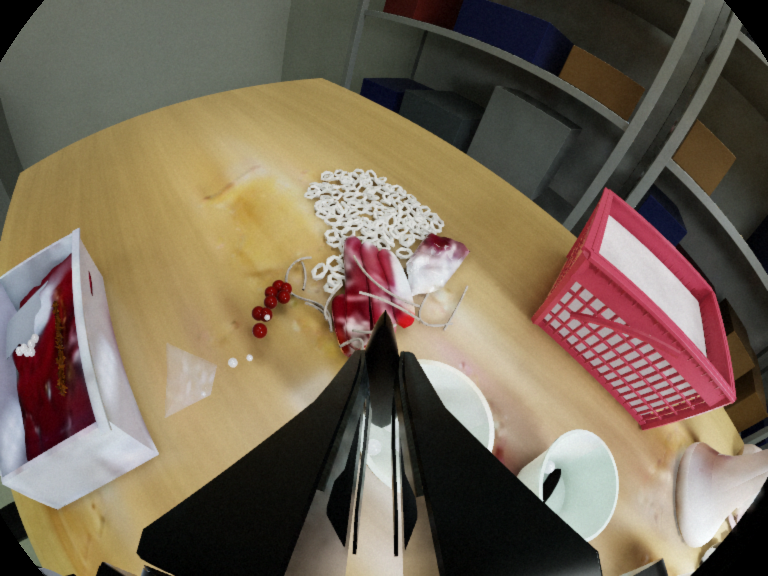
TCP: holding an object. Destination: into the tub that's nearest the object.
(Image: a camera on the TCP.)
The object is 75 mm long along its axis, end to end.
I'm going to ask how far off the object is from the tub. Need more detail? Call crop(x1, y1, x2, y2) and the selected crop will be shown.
crop(210, 166, 620, 576)
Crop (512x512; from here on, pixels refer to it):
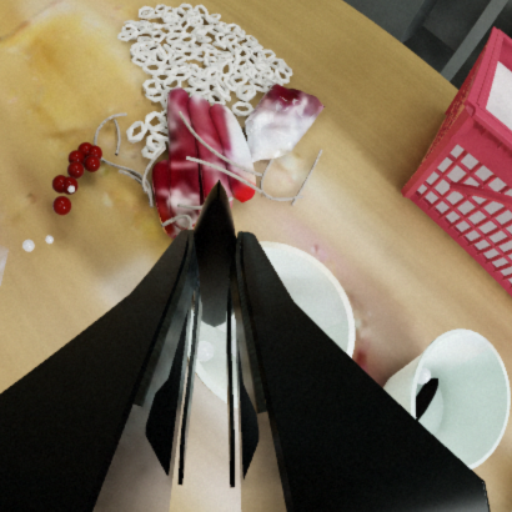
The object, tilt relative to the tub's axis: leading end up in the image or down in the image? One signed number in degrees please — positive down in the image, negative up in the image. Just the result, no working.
+8.2
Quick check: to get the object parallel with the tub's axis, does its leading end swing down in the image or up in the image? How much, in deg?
up, 8.2°
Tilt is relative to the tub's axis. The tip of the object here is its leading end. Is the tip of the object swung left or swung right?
It's swung right.
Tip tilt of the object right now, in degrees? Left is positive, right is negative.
-12.8°
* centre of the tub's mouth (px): [275, 324]
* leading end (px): [214, 320]
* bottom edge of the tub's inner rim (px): [279, 408]
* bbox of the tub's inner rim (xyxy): [190, 247, 348, 407]
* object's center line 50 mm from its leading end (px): [213, 251]
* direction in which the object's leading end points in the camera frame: [-0.01, 0.73, 0.69]
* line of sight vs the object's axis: 21.5°
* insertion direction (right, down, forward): [-0.23, 0.60, 0.76]
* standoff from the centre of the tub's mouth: 2.8 mm
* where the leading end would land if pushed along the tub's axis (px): [212, 321]
